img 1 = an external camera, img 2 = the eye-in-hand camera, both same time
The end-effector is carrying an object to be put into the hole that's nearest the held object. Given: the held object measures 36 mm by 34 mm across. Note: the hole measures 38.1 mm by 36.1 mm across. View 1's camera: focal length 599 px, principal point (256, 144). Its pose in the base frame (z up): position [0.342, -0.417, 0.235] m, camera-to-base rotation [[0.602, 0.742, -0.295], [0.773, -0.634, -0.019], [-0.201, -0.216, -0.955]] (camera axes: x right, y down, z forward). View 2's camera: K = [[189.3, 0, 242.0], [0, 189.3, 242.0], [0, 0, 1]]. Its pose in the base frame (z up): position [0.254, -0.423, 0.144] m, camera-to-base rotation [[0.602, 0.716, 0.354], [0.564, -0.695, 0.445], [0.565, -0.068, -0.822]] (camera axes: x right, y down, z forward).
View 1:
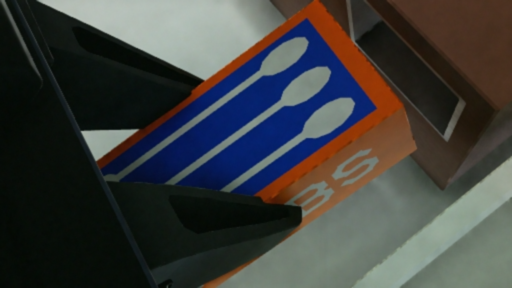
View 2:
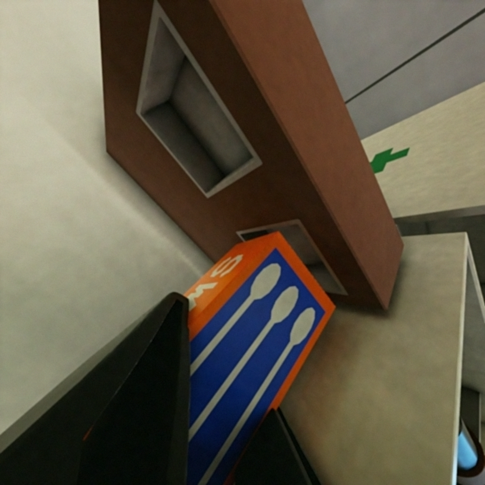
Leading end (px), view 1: (369, 76)
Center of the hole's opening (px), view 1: (399, 66)
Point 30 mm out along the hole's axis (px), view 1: (310, 139)
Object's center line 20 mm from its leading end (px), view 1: (306, 122)
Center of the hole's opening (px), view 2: (286, 260)
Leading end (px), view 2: (279, 270)
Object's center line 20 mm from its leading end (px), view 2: (249, 307)
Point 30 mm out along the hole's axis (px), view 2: (250, 317)
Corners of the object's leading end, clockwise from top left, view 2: (236, 243), (279, 230), (336, 307), (279, 296)
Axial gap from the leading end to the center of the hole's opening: 8.0 mm
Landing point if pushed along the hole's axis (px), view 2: (288, 257)
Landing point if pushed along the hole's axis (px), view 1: (394, 57)
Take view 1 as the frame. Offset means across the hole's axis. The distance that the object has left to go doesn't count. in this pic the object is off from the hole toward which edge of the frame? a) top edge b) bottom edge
a
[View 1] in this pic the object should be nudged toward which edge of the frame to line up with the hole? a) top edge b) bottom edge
b
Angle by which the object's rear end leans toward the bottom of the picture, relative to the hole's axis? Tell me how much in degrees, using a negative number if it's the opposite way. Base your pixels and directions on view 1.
-4
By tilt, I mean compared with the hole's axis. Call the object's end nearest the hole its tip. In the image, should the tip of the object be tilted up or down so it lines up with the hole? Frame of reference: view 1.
up
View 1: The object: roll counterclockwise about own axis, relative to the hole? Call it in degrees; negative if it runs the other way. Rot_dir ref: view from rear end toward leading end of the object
+9
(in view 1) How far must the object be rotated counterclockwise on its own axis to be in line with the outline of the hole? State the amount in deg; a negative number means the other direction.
-9
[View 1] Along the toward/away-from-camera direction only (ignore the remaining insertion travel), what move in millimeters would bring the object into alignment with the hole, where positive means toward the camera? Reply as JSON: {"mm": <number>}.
{"mm": -1.8}
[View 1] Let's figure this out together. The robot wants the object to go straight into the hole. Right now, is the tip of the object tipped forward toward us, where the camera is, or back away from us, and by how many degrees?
Forward toward us, 5 degrees.
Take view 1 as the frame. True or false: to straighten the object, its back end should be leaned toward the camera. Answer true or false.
true
